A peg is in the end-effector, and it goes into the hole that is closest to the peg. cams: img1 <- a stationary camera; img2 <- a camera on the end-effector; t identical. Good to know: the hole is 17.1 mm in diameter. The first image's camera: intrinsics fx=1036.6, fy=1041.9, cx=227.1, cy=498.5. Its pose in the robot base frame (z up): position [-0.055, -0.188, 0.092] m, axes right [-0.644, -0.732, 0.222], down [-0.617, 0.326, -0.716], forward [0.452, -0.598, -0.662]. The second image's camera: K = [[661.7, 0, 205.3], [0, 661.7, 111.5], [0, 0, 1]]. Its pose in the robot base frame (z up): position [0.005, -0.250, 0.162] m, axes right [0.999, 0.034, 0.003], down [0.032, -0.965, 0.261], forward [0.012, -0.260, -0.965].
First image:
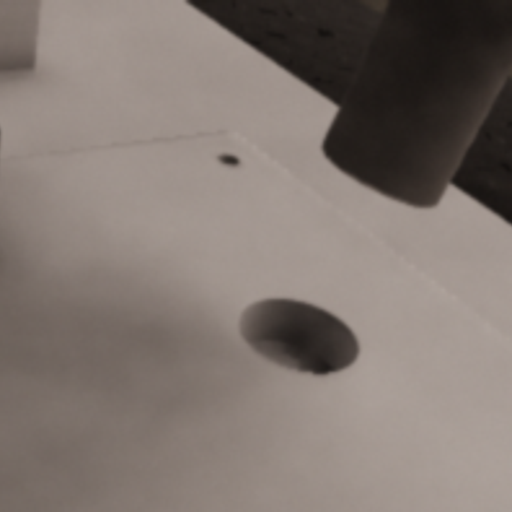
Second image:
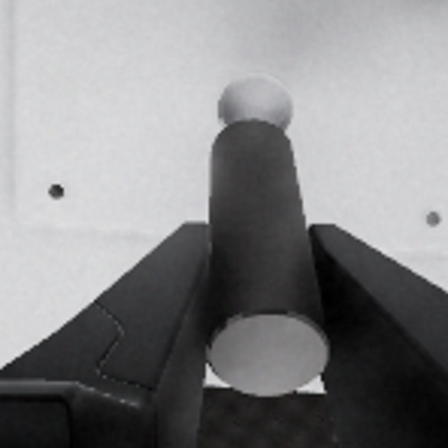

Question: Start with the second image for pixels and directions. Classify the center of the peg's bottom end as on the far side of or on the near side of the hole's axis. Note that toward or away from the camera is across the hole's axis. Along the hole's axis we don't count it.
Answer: far side
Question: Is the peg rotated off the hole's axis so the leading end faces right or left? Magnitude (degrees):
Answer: right, 4°
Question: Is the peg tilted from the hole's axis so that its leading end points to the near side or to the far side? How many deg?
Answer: near side, 13°
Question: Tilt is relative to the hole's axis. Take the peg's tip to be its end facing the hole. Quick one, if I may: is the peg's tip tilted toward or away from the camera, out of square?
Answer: Toward
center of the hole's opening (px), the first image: [298, 333]
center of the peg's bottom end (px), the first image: [378, 177]
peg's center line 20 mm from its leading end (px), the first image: [460, 15]
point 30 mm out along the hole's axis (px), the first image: [365, 127]
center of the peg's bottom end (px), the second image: [251, 153]
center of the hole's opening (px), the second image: [255, 110]
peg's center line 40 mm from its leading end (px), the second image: [263, 304]
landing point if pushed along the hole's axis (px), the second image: [244, 119]
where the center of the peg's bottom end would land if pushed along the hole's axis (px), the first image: [322, 339]
